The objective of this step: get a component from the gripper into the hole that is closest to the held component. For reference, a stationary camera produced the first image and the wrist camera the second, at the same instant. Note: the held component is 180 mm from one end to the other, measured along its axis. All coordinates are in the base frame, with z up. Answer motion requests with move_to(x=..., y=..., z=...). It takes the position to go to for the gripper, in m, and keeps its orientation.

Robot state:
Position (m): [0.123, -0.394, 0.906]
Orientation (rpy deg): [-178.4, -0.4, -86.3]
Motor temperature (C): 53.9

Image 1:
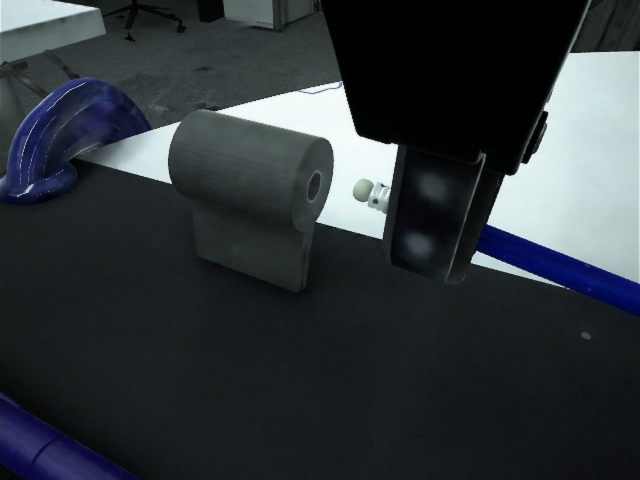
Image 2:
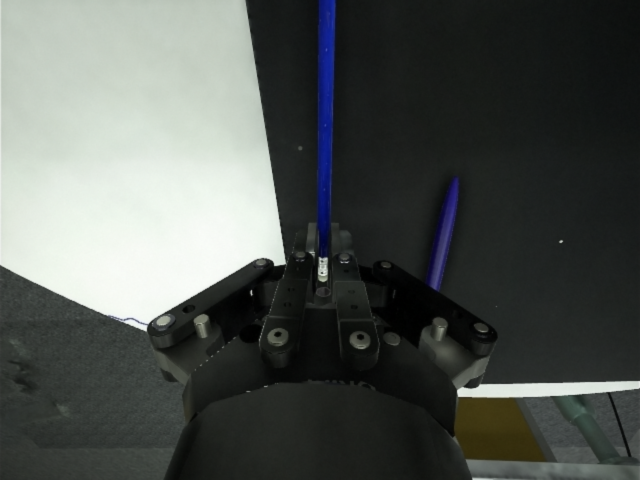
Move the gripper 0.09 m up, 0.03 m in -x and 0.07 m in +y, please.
move_to(x=0.093, y=-0.324, z=0.996)
